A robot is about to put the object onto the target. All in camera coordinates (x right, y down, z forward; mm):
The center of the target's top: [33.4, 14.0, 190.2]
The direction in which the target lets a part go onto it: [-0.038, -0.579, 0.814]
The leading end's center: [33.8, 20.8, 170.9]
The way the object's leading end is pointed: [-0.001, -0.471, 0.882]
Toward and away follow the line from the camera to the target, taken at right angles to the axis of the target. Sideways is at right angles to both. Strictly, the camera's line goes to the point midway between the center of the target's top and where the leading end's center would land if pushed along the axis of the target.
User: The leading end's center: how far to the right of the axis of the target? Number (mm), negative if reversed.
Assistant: 1

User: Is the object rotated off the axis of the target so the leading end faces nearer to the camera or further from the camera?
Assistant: further

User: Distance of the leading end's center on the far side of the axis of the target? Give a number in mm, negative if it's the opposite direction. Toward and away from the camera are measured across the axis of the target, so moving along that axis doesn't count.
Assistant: -5
